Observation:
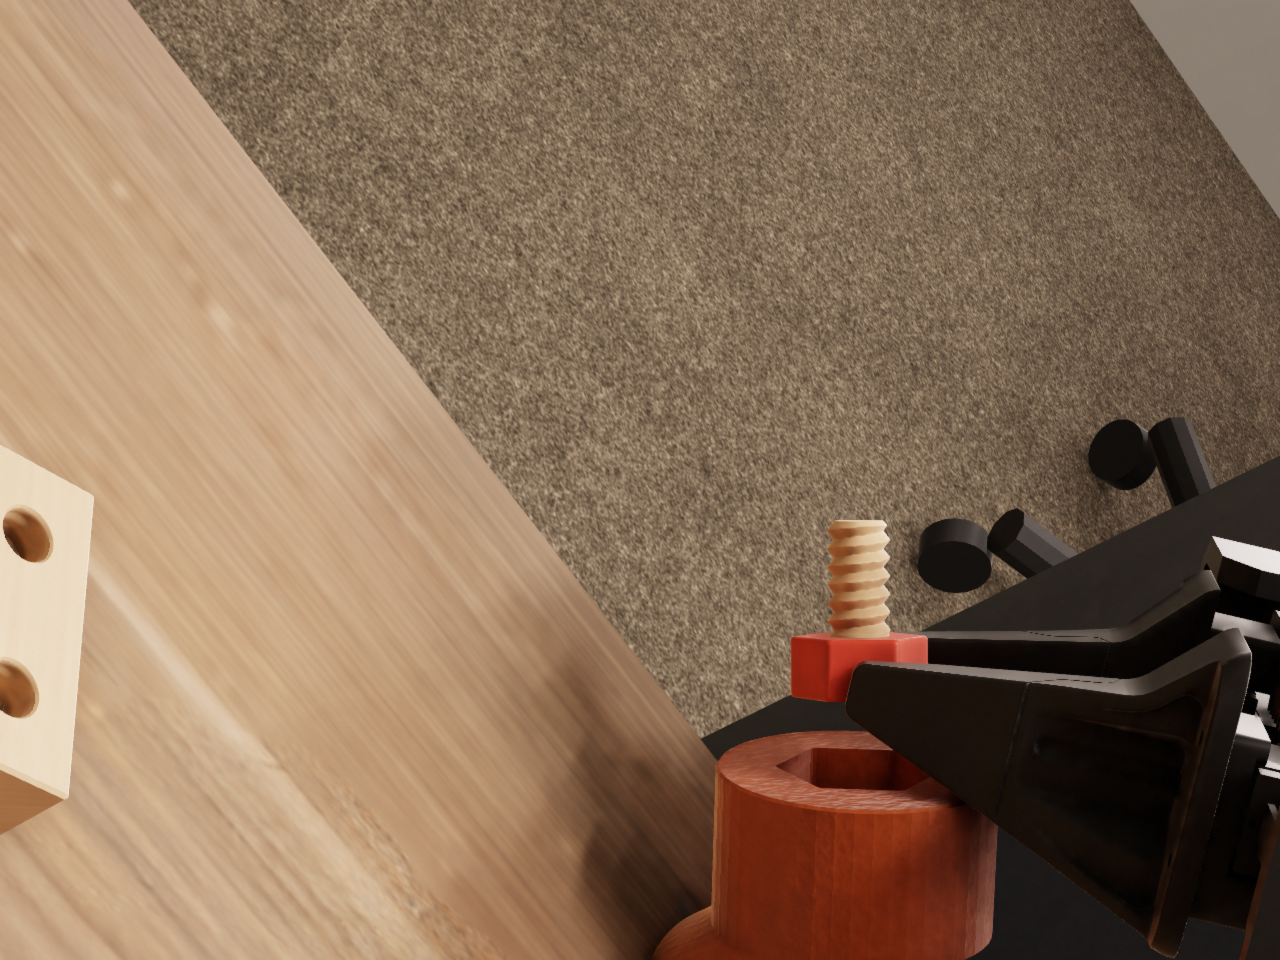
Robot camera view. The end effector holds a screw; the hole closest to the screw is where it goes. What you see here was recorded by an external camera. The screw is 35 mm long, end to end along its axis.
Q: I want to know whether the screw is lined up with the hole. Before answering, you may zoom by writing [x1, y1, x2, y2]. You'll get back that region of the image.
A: [680, 430, 1070, 820]
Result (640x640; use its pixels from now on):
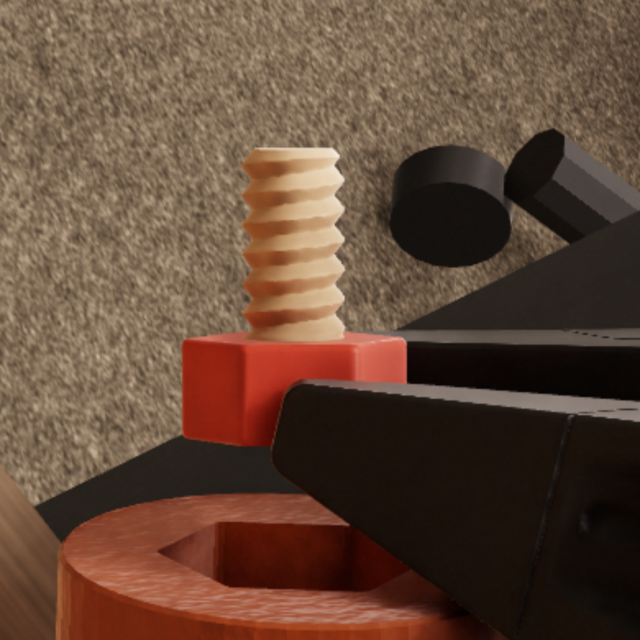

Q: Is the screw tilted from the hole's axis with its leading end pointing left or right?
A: Right

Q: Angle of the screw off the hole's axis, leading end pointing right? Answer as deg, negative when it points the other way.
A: 3

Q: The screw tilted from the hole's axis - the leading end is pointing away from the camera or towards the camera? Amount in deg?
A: Towards, 10°

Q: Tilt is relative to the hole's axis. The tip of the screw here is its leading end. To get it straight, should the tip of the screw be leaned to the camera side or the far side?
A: Lean it 10° to the far side.
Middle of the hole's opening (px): [291, 555]
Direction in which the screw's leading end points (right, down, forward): [0.01, 1.00, 0.02]
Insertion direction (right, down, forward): [-0.03, 0.98, 0.20]
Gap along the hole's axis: 14.8 mm
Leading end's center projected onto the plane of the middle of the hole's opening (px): [289, 555]
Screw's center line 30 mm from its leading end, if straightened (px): [304, 197]
